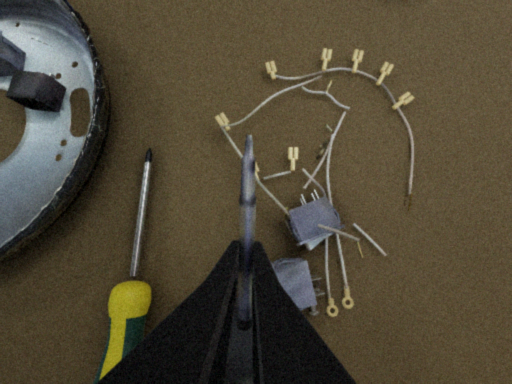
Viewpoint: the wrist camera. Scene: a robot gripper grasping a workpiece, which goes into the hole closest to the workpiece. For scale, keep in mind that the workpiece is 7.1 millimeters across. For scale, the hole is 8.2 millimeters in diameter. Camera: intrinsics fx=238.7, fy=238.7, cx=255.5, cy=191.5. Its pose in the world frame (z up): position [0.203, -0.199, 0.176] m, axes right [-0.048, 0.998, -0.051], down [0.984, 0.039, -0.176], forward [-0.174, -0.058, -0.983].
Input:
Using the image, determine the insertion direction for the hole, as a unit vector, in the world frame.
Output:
[0.83, 0.08, -0.55]
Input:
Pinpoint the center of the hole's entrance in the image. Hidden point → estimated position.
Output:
(244, 323)
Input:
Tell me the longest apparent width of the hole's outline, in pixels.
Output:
16 px
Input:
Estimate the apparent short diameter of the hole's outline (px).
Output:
14 px
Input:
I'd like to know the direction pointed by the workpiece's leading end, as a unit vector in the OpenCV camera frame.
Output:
[-0.03, 0.91, 0.41]
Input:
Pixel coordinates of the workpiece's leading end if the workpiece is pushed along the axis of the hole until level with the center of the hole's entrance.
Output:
(245, 318)
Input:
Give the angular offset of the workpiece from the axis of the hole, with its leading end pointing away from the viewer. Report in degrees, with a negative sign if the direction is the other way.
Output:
2
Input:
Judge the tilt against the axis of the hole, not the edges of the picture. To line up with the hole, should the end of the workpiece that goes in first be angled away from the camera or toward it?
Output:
toward
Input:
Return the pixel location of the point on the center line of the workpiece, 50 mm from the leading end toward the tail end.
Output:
(246, 236)
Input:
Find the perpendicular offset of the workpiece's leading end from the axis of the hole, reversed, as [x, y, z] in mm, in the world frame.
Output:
[1.5, -0.2, 2.3]
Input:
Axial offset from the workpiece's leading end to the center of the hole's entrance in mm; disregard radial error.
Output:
2 mm
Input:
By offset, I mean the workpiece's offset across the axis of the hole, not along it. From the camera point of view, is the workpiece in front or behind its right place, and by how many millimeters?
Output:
Behind, 3 mm
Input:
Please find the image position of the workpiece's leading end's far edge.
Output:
(244, 310)
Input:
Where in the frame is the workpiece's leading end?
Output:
(245, 315)
